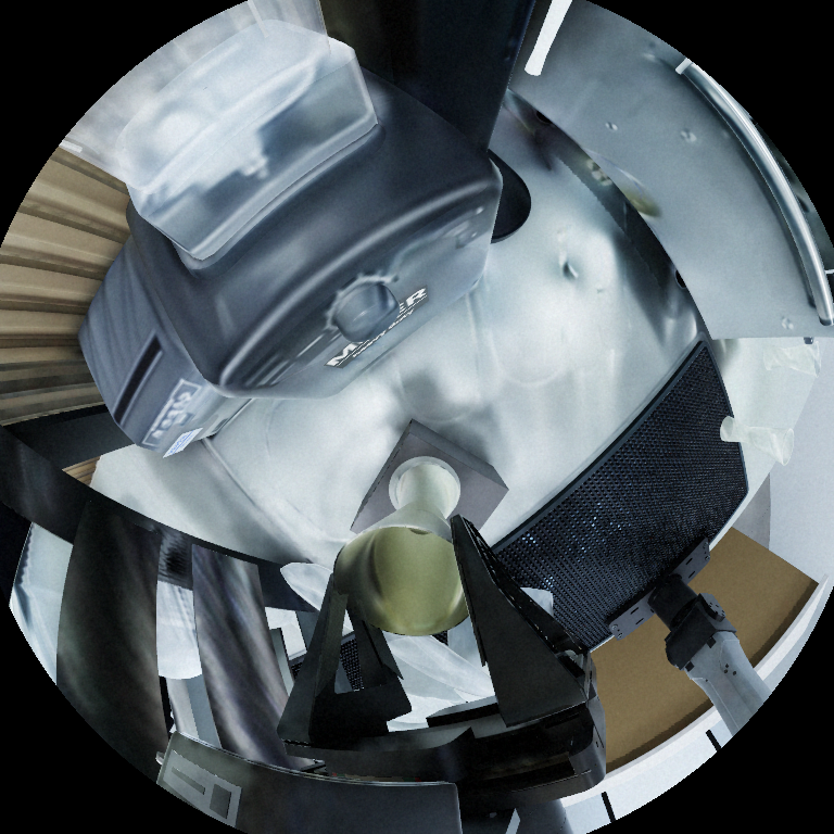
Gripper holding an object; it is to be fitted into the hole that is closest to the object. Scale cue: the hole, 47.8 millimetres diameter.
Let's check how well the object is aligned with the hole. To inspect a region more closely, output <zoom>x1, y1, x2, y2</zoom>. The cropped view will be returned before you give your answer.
<zoom>290, 390, 520, 620</zoom>
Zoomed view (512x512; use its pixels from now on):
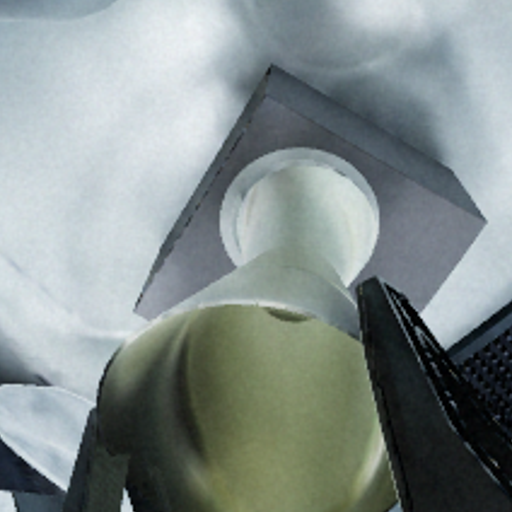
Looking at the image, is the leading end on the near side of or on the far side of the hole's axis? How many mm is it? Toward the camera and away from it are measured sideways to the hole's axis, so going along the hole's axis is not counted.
Near side, 7.2 mm
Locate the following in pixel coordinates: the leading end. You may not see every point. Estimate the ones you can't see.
(305, 231)
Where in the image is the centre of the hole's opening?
(299, 224)
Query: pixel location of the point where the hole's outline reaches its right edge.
(368, 221)
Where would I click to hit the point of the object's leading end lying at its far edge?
(307, 292)
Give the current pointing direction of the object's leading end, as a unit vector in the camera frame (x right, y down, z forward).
[0.13, -0.17, 0.98]
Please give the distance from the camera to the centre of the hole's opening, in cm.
24.3 cm
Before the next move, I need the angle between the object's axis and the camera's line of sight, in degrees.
25°
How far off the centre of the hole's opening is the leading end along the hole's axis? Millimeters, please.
23.2 mm
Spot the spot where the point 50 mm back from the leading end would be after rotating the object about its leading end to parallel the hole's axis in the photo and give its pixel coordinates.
(308, 310)
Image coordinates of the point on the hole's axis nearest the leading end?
(300, 252)
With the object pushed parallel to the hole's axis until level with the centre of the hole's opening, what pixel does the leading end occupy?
(304, 204)
